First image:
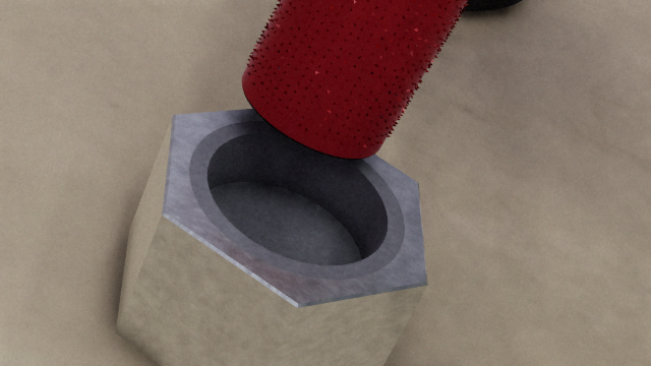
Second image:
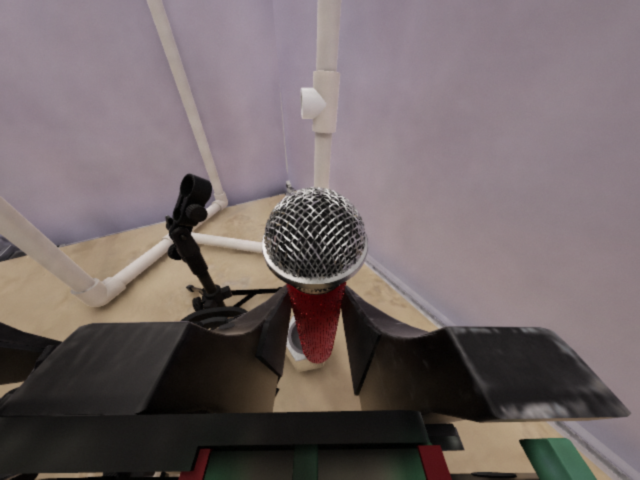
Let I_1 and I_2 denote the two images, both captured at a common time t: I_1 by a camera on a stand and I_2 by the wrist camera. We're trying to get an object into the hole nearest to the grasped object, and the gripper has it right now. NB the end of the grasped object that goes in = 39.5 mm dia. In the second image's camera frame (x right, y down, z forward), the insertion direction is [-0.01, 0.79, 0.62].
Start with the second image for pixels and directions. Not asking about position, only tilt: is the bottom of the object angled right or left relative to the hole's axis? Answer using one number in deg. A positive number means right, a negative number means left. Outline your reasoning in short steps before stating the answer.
Bottom at (317, 346)
50 mm back along its center line: (317, 335)
If it were straight, that would be at (317, 327)
The difference has a component of 0.8 px left
At about 0.88 px/mm, that's 0.8 / 0.88 = 0.9 mm
Its top leans asin(0.9 / 50) = 1° that way, so its bottom points right
Final answer: 1

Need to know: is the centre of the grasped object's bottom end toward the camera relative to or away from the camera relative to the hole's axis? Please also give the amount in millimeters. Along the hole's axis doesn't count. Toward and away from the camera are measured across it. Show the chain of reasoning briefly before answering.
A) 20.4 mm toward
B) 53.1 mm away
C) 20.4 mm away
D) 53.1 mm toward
The second image: bottom at (317, 346), hole at (306, 334)
The first image: bottom at (310, 112), hole at (298, 196)
Let g be the gap along the axis, d the offset away from the second image's camera, and s the offset to the right in the second image
s ≈ 13.9 mm
In the second image it looks -16.2 mm out along the axis: 0.43 g + 0.9 d - 0.05 s = -16.2
In the first image it looks 19.7 mm out along the axis: 0.79 g - 0.57 d + 0.21 s = 19.7
Solving: g = 6.6 mm, d = -20.4 mm
Final answer: A

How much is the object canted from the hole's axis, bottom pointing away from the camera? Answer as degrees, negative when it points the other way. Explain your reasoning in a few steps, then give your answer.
If it were straight, the object would be seen about 22° from end-on
It's seen about 13° from end-on
Its top leans 22 - 13 = 9° toward the camera, so its bottom points away from the camera
Final answer: 9

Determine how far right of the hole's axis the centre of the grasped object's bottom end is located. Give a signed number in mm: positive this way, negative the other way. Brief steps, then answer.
Bottom at (317, 346), hole at (306, 334)
Gap along the axis ≈ 6.5 mm
Pushed straight in, it lands at (317, 348)
Its miss has a component of 10.1 px right
Scale that way ≈ 0.73 px/mm
Offset = 10.1 / 0.73 = 13.8 mm
Final answer: 13.8
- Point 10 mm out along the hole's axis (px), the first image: (313, 165)
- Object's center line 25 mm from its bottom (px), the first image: (357, 28)
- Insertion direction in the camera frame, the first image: [-0.34, 0.73, 0.60]
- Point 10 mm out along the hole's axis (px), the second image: (306, 330)
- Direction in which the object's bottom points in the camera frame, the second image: [0.00, 0.68, 0.73]
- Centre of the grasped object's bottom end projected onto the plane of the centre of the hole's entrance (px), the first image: (301, 132)

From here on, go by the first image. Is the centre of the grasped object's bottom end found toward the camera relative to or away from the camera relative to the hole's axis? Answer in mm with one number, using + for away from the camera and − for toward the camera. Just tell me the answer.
24.0
